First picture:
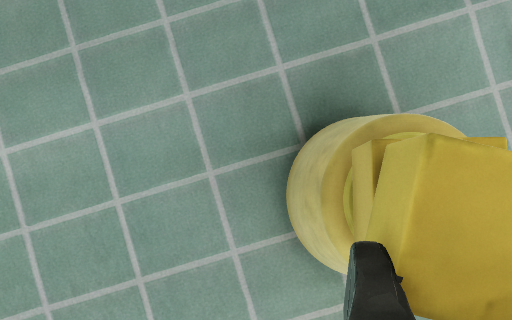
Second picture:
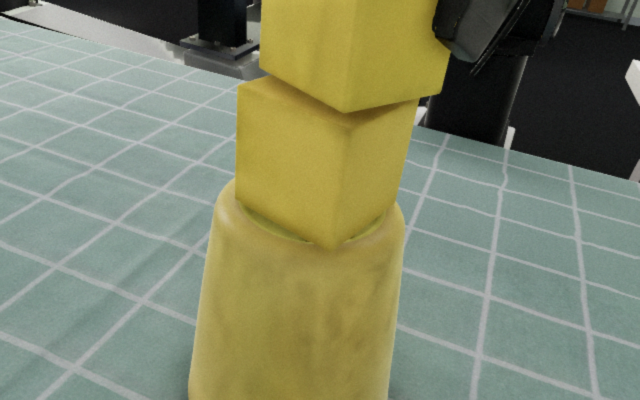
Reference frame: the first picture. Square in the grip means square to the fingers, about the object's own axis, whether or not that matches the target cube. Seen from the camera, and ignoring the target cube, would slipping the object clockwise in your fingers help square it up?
No
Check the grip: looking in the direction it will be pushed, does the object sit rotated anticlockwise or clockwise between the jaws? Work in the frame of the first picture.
It sits rotated clockwise between the jaws.
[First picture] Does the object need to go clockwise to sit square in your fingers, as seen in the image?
No
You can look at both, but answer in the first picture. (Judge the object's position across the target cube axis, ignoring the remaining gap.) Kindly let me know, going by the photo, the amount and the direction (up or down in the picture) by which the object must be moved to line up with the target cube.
Up, 5 mm
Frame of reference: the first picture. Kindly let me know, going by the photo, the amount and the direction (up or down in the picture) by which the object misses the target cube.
Down, 5 mm
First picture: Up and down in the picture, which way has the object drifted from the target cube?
Down
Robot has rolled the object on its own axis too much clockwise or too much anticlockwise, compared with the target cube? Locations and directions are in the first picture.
clockwise
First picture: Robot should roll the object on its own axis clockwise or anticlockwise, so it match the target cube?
anticlockwise
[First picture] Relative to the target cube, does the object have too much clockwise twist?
Yes.
